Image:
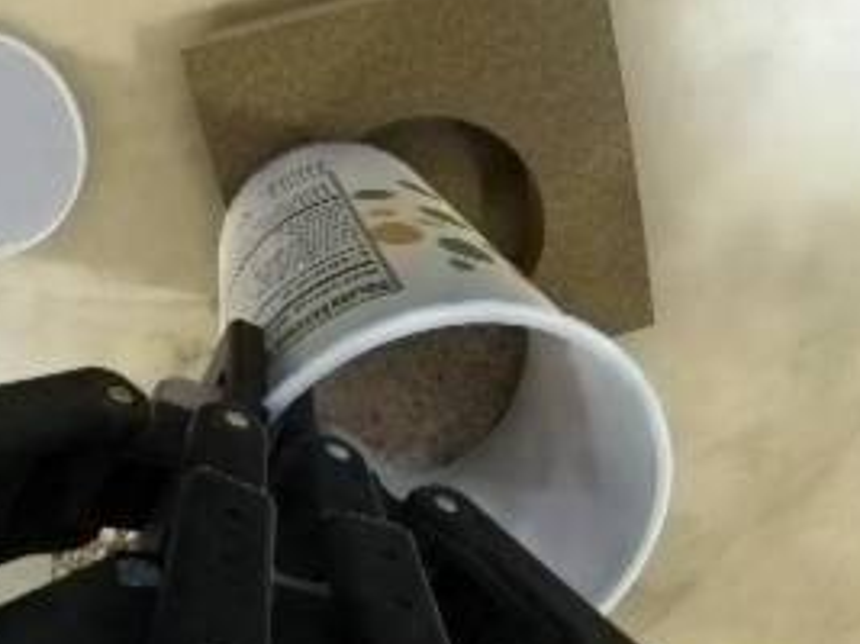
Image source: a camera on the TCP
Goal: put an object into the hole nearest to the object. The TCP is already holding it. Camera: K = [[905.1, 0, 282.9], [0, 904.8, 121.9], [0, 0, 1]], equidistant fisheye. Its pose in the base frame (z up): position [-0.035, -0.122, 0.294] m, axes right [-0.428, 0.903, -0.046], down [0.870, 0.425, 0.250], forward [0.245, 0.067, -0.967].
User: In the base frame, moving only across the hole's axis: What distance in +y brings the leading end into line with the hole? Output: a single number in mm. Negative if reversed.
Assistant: 28.3
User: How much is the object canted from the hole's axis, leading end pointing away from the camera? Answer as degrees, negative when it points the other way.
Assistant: 5
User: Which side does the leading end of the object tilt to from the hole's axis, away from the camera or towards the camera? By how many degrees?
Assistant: away, 5 degrees
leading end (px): [334, 256]
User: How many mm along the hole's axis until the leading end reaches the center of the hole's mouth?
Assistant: Hard to tell at this size: about 1 to 35 mm. A closer look would help.
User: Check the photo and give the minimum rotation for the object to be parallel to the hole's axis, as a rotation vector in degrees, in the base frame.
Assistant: [4, 8, 0]
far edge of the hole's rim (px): [440, 342]
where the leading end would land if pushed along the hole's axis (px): [334, 249]
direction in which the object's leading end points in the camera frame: [-0.07, -0.15, 0.99]
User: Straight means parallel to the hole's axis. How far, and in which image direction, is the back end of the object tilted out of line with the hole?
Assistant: 8° to the right
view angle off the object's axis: 19 degrees
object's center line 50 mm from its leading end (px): [354, 304]
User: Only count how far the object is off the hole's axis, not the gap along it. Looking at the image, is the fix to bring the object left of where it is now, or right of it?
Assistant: The fix is to bring it right.
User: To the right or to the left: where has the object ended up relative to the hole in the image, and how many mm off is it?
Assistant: To the left, 34.5 mm
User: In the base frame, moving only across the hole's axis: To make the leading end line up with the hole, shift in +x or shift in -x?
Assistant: -x
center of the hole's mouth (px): [427, 235]
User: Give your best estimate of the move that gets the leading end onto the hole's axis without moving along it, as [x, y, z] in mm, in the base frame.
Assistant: [-19.7, 28.3, 0.0]
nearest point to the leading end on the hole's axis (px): [429, 242]
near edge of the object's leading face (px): [314, 142]
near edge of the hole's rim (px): [411, 117]
